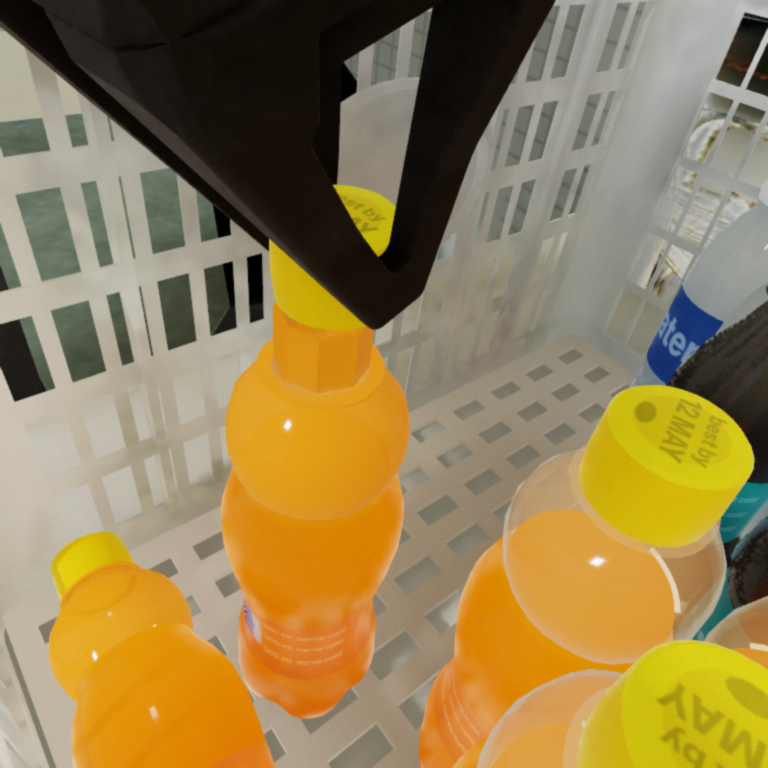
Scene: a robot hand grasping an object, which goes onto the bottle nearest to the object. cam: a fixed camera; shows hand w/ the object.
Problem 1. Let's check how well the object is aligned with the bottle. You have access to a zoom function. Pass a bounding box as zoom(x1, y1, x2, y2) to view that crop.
zoom(190, 200, 420, 430)
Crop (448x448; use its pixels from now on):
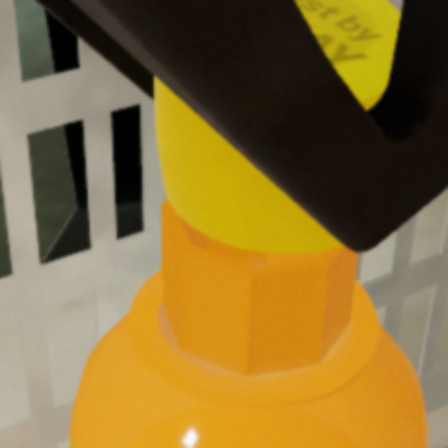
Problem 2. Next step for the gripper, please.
Tilt the object's tail end 3 degrees right and 2 degrees away from the camera, pivoting on its lower end. Shift the object 2 mm left and 1 mm towards the camera. Then guide it straight on.
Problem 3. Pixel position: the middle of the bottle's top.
(262, 213)
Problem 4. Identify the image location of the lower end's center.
(285, 177)
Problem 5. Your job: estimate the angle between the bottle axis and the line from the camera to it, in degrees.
55 degrees
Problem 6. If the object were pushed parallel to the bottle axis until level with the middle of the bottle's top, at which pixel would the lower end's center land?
(283, 210)
